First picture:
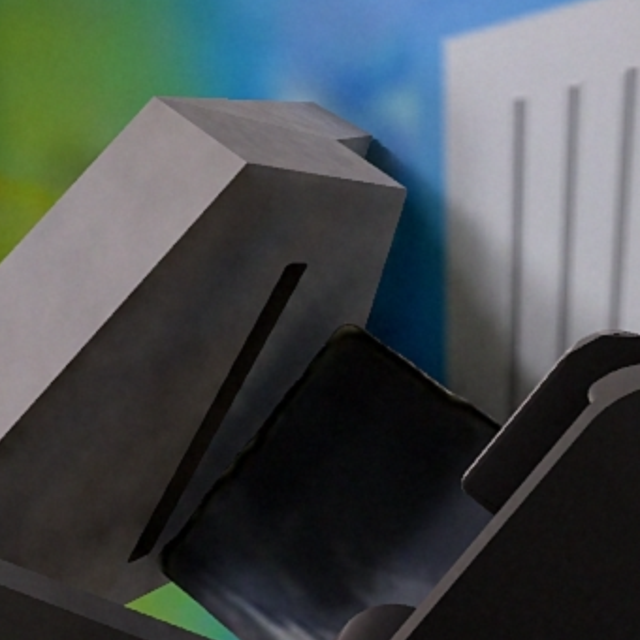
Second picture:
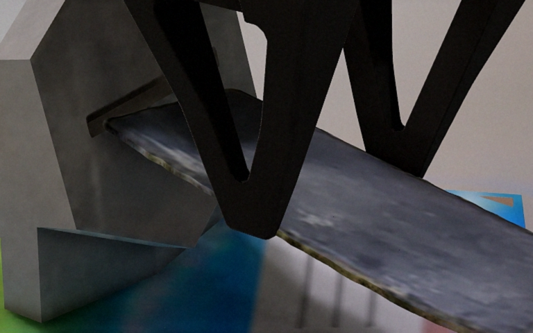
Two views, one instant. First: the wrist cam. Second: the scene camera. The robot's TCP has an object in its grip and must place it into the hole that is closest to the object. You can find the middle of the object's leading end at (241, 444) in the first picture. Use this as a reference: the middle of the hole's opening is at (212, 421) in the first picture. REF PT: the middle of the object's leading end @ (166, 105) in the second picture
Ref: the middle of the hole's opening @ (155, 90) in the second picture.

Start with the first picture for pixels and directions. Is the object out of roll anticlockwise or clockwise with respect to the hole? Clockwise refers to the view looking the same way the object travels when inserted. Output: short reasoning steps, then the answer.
Across its leading end, its midline runs from (151, 561) to (337, 317)
Matched to the hole, that would run from (159, 551) to (334, 322)
So it's rolled about 9° clockwise
So: Clockwise
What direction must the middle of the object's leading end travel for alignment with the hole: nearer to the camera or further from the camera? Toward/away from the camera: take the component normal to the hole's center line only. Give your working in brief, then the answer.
The first picture: leading end at (241, 444), hole at (212, 421)
The second picture: leading end at (166, 105), hole at (155, 90)
Let g be the gap along the axis, d the offset away from the first picture's camera, and s the offset downward in the first picture
s ≈ -0.1 mm
In the first picture it looks 5.6 mm out along the axis: 0.93 g + 0.37 d = 5.6
In the second picture it looks 4.1 mm across the axis (down is positive): 0.99 d - 0.14 s = 4.1
Solving: g = 4.4 mm, d = 4.1 mm
So: Nearer
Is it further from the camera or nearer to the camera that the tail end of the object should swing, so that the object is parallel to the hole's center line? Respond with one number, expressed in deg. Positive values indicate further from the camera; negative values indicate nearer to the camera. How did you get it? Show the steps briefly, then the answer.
If it were straight, the object would be seen about 70° from end-on
It's seen about 91° from end-on
Its tail end leans 91 - 70 = 21° further from the camera, so its leading end points nearer to the camera
So: -21
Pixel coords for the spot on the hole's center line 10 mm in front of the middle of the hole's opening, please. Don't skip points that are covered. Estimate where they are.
(260, 461)
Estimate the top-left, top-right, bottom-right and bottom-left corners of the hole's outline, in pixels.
(287, 262), (309, 262), (149, 554), (124, 565)
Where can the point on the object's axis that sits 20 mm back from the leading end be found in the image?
(343, 519)
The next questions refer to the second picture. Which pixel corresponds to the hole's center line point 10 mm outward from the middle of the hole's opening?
(182, 90)
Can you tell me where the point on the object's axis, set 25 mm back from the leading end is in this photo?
(230, 139)
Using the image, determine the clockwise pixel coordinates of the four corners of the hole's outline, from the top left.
(84, 116), (215, 45), (220, 66), (90, 138)
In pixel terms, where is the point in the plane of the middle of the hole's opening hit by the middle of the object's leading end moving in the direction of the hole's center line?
(154, 105)
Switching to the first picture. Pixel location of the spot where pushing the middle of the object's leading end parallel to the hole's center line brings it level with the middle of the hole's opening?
(220, 427)
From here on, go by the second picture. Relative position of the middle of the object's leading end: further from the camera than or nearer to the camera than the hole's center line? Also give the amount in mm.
0.4 mm nearer
